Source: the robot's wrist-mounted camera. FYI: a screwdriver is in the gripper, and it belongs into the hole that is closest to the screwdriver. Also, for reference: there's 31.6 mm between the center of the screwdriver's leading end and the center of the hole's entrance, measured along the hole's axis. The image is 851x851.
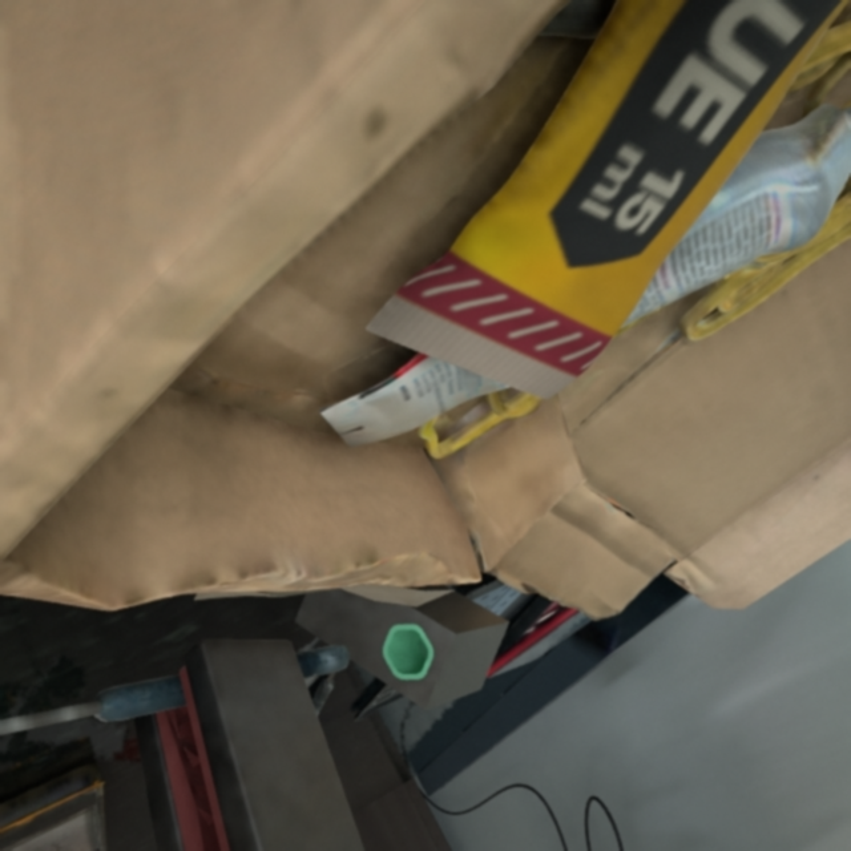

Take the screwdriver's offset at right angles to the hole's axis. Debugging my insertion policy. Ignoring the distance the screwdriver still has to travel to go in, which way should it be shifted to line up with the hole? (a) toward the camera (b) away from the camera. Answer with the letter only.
b

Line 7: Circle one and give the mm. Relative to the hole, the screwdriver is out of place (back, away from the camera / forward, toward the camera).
Forward, toward the camera, 4.7 mm

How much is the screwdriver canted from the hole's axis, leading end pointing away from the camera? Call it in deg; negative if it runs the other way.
-6

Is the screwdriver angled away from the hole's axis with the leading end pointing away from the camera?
no

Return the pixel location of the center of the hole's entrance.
[407, 651]

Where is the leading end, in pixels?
[343, 656]

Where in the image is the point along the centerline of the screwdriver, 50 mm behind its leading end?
[111, 704]

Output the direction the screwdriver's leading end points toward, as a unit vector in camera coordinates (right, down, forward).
[0.58, 0.10, 0.81]

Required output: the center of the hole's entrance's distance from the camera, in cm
18.9 cm

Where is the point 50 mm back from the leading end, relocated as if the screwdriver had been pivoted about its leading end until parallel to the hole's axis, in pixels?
[137, 702]

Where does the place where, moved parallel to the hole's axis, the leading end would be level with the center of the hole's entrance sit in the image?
[423, 638]

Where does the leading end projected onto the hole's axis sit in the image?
[326, 671]
